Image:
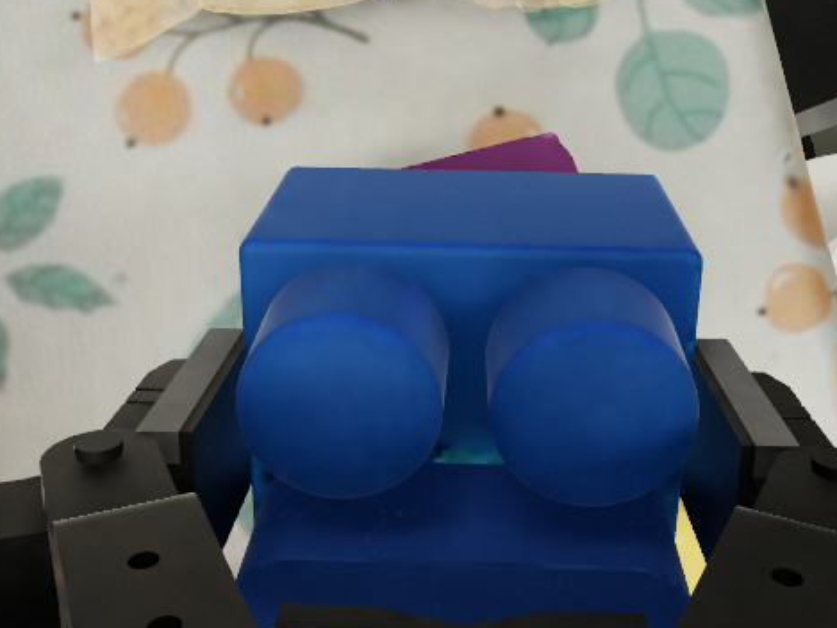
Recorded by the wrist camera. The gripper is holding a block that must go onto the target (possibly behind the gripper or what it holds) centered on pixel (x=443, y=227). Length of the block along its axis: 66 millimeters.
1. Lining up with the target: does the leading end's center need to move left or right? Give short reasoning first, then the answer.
Leading end at [468, 339], target at [443, 227]
Gap along the axis ≈ 23.4 mm
Pushed straight on, it lands at [461, 331]
Its miss has a component of 18.6 px right
Scale that way ≈ 5.0 px/mm
Offset = 18.6 / 5.0 = 3.7 mm
=> left

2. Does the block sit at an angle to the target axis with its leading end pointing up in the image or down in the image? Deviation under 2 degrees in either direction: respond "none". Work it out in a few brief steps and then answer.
Leading end at [468, 339]
50 mm back along its center line: [463, 511]
If it were straight, that would be at [490, 367]
The difference has a component of 148.9 px down in the image
At about 7.92 px/mm, that's 148.9 / 7.92 = 18.8 mm
Its back end leans asin(18.8 / 50) = 22° that way, so its leading end points up in the image
=> up

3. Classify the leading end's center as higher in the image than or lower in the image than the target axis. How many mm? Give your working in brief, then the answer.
Leading end at [468, 339], target at [443, 227]
Gap along the axis ≈ 23.4 mm
Pushed straight on, it lands at [461, 331]
Its miss has a component of 103.9 px down in the image
Scale that way ≈ 5.02 px/mm
Offset = 103.9 / 5.02 = 20.7 mm
=> lower, 20.7 mm

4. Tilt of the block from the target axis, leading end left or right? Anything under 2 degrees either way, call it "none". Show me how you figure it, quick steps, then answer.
Leading end at [468, 339]
50 mm back along its center line: [463, 511]
If it were straight, that would be at [490, 367]
The difference has a component of 25.0 px left
At about 7.81 px/mm, that's 25.0 / 7.81 = 3.2 mm
Its back end leans asin(3.2 / 50) = 4° that way, so its leading end points right
=> right

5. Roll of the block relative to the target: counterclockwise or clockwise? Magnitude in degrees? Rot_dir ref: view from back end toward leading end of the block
clockwise, 15 degrees

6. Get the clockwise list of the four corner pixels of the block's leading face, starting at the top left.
[285, 165], [660, 174], [633, 497], [297, 486]

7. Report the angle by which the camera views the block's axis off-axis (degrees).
26 degrees

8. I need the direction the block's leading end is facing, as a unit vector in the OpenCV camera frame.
[0.03, -0.32, 0.95]

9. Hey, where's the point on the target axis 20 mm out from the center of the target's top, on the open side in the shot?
[446, 223]

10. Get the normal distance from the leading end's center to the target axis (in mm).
21.0 mm
